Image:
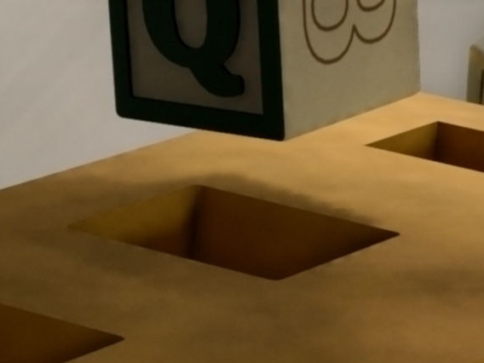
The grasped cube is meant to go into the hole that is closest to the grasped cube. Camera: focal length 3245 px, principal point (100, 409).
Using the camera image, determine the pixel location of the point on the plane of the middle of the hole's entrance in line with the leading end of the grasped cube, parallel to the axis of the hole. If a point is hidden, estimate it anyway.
(259, 203)
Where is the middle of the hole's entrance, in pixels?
(234, 230)
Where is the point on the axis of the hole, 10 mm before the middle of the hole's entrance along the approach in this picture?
(240, 157)
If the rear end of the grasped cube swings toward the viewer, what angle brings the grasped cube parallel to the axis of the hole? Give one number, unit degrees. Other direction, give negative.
-1
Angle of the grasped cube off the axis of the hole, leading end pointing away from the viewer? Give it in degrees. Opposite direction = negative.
1
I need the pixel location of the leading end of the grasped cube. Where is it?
(268, 106)
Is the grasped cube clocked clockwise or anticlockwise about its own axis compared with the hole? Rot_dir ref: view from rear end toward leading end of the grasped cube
Clockwise
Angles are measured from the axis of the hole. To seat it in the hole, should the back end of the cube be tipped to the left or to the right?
right
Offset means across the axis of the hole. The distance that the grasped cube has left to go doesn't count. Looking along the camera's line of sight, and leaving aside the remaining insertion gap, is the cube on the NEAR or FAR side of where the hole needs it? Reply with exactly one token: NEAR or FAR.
FAR
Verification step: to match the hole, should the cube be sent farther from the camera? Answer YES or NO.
NO
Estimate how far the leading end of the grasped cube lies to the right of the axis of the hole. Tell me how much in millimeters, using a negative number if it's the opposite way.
3.0
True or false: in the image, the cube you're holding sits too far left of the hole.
False
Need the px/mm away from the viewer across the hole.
2.0
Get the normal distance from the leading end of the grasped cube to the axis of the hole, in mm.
15.6 mm
